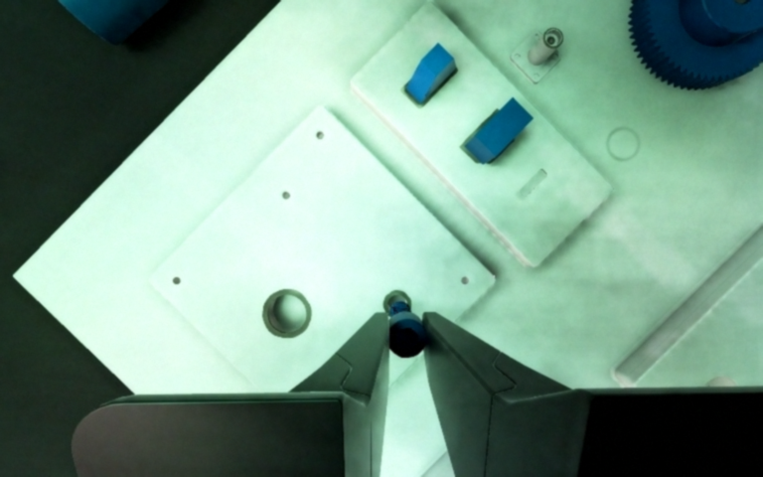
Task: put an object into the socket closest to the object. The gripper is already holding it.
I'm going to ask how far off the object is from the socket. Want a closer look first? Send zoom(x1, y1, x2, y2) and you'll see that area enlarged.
zoom(350, 250, 450, 350)
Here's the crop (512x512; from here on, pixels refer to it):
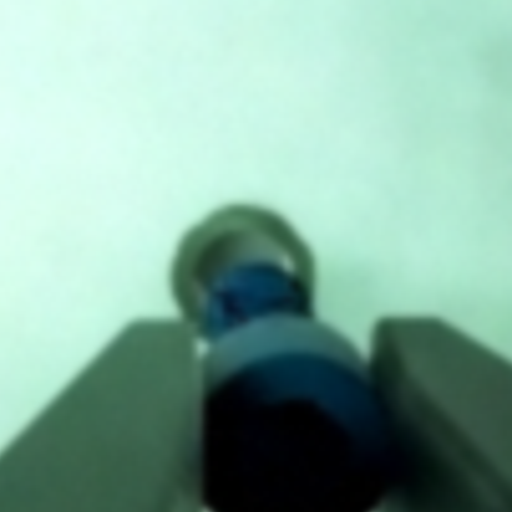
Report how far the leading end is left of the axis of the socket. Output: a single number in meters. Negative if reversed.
0.000
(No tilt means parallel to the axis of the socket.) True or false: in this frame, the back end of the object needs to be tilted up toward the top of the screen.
True
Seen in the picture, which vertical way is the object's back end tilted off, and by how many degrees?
Down, 3.6°
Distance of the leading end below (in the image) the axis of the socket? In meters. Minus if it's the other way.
-0.002
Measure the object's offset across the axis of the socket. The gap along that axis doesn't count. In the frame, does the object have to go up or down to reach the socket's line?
It has to go down in the frame.
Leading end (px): (257,311)
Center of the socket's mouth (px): (243,280)
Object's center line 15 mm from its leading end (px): (274,380)
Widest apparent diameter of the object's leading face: 106 px
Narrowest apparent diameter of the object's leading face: 102 px
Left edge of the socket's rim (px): (192,280)
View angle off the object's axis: 17.8 deg
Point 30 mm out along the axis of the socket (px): (265,378)
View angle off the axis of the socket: 13.1 deg
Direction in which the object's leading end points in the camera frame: [-0.02, -0.09, 1.00]
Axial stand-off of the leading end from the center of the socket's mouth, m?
Unclear when looking along the axis: about 0.017 to 0.033 m. A side view would help.
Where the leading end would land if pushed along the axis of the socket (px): (244,256)
